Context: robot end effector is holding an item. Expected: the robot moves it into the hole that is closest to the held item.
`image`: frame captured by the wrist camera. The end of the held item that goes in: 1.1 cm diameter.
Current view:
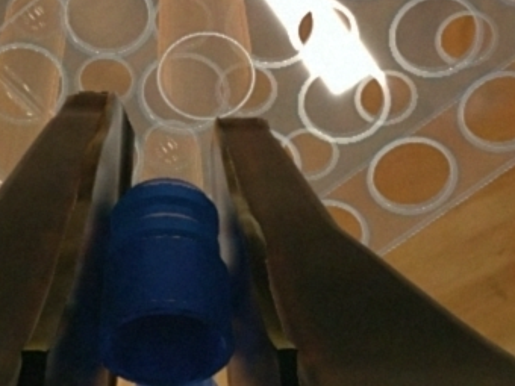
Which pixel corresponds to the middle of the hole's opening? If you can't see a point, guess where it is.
(205,76)
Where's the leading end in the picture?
(164,207)
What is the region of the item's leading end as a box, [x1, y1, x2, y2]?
[111, 172, 217, 240]
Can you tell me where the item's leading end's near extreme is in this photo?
(163,171)
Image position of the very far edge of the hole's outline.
(206,117)
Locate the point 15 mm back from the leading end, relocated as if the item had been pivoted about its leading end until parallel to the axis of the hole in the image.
(163,299)
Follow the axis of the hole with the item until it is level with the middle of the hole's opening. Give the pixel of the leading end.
(166,77)
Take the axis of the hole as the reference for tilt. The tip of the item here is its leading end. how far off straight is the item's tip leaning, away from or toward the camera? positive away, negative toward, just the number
-17°
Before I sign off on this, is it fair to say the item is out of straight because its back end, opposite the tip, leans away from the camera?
Yes
